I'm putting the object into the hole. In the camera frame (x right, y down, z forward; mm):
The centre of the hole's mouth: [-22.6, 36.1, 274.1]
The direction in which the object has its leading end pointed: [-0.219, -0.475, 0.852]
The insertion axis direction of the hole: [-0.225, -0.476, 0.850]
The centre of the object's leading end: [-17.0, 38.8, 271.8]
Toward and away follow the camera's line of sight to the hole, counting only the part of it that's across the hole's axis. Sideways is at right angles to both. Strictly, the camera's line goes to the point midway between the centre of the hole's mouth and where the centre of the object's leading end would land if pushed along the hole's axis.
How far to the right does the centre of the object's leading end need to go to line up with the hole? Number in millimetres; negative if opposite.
-4.4
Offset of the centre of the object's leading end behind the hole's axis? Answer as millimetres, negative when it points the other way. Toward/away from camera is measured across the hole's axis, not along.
2.0
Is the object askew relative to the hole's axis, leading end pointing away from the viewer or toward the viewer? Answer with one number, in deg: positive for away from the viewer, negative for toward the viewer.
0
